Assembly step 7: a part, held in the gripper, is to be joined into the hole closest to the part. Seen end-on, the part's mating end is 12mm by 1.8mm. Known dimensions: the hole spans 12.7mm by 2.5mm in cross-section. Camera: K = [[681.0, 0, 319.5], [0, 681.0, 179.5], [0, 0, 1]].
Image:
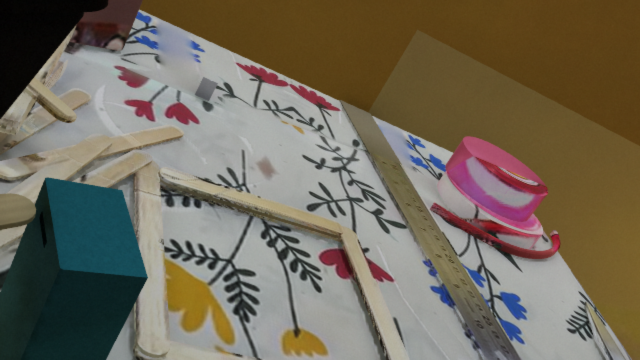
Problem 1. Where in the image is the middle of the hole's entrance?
(43, 229)
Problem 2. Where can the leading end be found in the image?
(33, 206)
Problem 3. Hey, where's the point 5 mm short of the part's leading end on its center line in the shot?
(14, 209)
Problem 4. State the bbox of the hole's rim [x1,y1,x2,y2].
[39, 210, 46, 249]
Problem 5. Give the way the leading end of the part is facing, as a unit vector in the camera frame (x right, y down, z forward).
[0.70, -0.14, 0.70]
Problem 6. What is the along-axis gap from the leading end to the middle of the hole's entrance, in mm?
2.0
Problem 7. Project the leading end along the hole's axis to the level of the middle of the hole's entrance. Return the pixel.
(41, 207)
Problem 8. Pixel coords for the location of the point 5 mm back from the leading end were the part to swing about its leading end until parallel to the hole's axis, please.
(14, 203)
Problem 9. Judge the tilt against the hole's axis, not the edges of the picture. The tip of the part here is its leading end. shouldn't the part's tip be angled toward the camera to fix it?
yes
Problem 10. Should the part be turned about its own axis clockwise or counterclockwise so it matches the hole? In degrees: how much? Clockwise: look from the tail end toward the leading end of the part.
0.9 degrees clockwise
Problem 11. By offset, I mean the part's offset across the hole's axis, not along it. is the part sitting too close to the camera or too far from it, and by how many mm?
too far from the camera, 5.5 mm
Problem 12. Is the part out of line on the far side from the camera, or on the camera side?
On the far side from the camera, 5.5 mm.
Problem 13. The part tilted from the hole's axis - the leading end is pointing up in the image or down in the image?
up
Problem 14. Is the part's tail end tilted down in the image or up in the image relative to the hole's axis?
down
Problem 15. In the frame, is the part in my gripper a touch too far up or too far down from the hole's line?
up
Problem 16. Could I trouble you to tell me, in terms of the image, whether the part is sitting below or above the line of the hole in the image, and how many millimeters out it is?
Above, 5.6 mm
